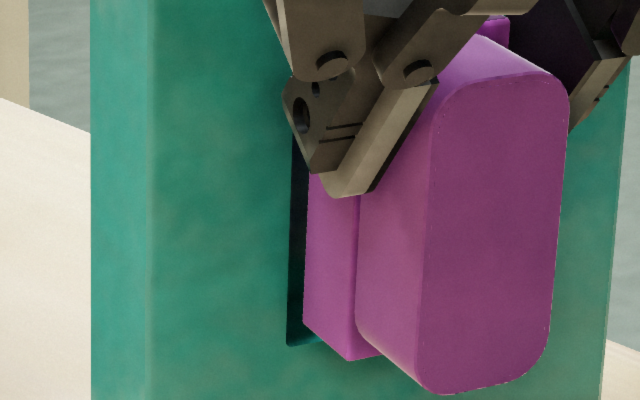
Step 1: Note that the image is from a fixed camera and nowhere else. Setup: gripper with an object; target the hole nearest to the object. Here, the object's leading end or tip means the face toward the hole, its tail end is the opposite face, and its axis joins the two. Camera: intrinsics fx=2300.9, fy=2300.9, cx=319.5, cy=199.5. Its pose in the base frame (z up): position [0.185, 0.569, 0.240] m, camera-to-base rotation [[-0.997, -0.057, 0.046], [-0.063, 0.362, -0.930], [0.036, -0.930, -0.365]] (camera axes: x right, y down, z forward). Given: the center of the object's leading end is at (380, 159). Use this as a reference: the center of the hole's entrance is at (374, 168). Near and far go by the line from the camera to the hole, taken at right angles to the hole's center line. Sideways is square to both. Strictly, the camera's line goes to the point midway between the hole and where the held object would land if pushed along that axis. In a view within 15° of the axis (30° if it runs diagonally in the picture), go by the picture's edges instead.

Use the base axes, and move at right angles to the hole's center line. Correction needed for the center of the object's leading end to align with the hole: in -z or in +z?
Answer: -z
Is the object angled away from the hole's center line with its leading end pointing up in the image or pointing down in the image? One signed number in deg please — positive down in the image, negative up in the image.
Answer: -1
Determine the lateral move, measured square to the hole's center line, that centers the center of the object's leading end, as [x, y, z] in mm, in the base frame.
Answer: [-0.3, -0.2, -2.8]
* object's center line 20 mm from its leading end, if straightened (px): (434, 195)
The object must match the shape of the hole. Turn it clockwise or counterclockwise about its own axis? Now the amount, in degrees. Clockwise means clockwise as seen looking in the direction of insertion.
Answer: 0°
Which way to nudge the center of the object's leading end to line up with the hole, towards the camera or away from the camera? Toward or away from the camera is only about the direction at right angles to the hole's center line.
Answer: away
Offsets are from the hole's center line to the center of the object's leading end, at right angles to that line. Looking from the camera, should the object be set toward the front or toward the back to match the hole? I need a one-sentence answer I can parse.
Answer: It should be set toward the back.
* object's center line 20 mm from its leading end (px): (435, 197)
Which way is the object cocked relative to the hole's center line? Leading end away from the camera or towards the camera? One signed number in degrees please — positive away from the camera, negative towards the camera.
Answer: -1
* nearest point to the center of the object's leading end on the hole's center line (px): (381, 173)
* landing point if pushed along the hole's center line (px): (373, 154)
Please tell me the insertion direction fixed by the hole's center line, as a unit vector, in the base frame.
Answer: [0.52, -0.85, 0.00]
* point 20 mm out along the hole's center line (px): (427, 204)
